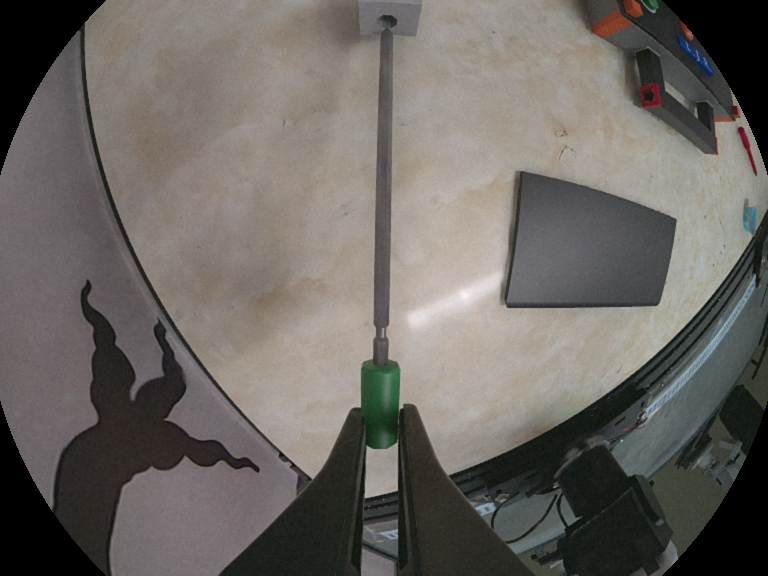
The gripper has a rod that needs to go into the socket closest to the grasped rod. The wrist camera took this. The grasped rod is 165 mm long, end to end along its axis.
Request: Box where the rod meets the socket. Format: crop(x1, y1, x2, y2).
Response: crop(340, 0, 440, 100)
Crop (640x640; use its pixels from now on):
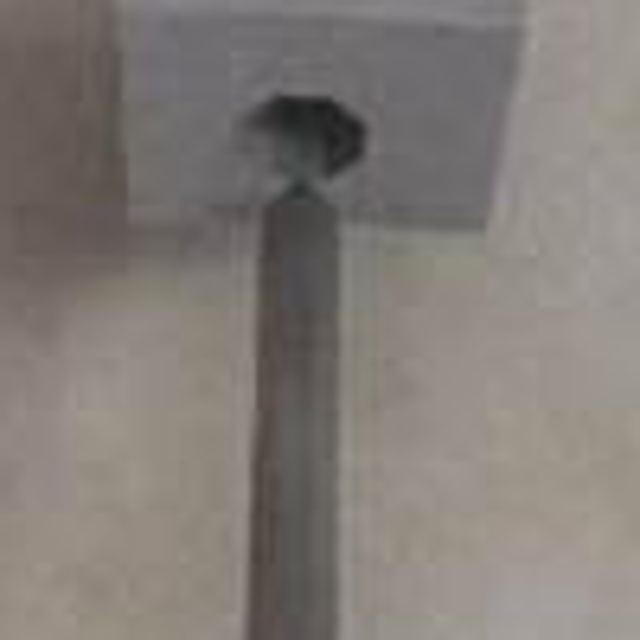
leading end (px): (300, 189)
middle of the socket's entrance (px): (300, 140)
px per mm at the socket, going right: 15.3
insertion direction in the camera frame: [0.02, -1.00, -0.09]
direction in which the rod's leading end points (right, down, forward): [0.02, -1.00, -0.08]
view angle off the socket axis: 40 degrees
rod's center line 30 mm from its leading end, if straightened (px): (292, 502)
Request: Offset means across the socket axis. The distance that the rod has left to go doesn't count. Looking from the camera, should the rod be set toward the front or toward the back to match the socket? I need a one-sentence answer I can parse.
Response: It should be set toward the front.
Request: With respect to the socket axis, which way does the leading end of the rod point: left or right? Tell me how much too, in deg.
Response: 0 degrees
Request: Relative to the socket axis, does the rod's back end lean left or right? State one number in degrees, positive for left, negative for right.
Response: 0
